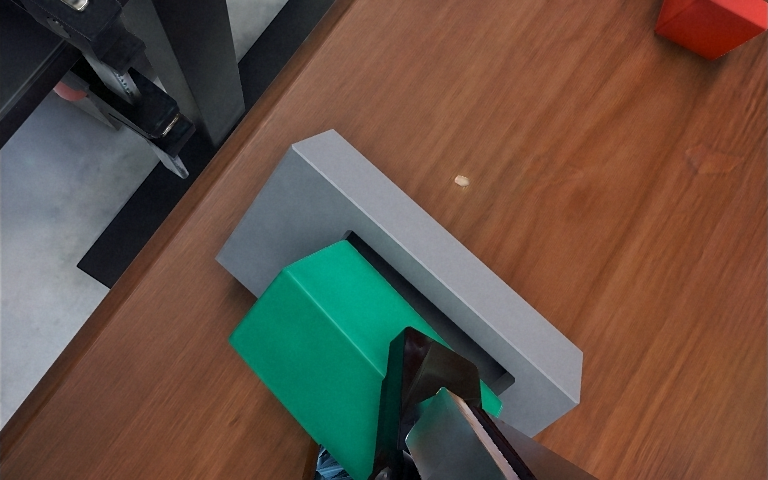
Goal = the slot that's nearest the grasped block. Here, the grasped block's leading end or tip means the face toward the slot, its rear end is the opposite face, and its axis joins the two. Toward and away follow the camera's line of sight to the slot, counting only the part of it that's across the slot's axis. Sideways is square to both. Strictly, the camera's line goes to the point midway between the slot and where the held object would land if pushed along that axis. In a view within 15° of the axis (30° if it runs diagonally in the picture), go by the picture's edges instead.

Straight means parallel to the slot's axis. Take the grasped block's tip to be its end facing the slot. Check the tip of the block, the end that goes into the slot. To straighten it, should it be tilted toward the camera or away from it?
Toward the camera
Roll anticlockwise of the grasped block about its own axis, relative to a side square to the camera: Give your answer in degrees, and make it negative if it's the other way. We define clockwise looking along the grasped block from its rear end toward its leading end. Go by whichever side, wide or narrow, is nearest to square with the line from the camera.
1
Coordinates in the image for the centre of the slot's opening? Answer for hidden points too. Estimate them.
(400, 335)
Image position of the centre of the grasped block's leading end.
(391, 349)
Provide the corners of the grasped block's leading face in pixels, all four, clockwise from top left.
(345, 236), (507, 404), (436, 460), (291, 302)
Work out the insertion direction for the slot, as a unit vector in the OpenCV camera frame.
[0.34, -0.33, 0.88]
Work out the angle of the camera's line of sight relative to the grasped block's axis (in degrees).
34
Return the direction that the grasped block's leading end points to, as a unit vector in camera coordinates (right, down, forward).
[0.43, -0.22, 0.88]
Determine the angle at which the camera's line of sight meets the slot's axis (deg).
34
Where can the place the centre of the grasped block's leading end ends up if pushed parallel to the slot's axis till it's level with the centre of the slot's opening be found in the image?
(400, 336)
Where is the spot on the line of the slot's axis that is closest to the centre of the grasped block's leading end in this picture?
(391, 348)
